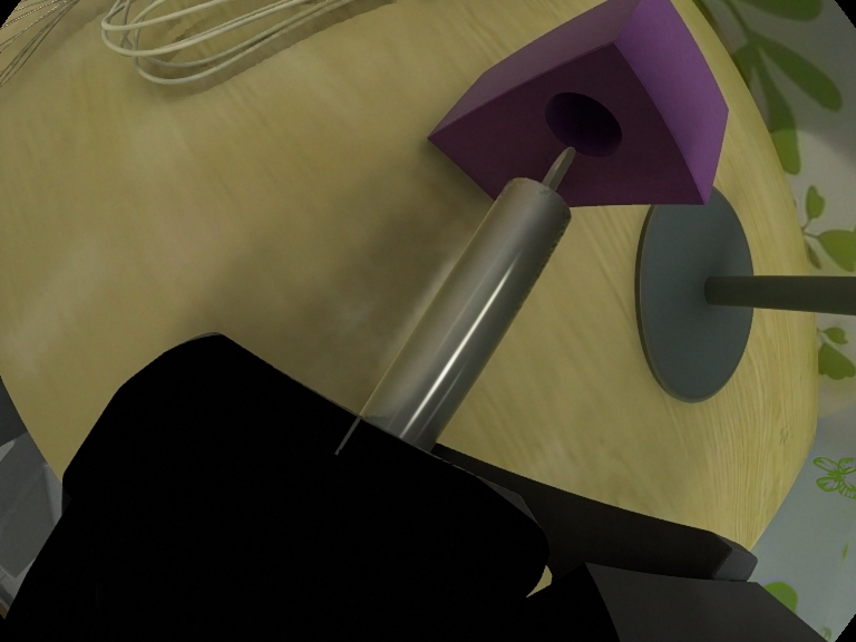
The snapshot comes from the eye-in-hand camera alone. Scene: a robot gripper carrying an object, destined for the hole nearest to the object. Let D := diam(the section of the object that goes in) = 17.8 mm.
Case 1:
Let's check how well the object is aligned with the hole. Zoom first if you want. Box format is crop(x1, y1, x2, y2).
crop(350, 0, 660, 310)
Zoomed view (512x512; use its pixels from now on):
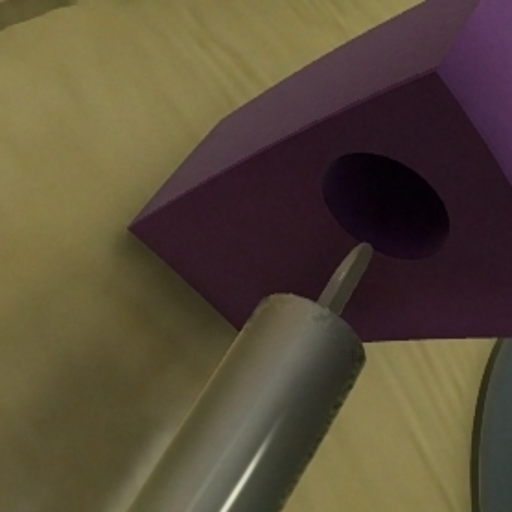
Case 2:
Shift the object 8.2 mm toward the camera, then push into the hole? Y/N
Yes. It's already straight, so go ahead.
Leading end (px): x=362, y=248
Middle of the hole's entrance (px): x=384, y=208
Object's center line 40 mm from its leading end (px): x=240, y=453
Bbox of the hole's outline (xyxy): [321, 152, 449, 259]
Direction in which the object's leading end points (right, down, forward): [0.53, -0.84, 0.05]
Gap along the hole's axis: 2.6 mm
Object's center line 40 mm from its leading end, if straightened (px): x=236, y=449
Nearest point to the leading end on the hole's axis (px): x=377, y=219
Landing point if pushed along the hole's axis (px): x=368, y=238
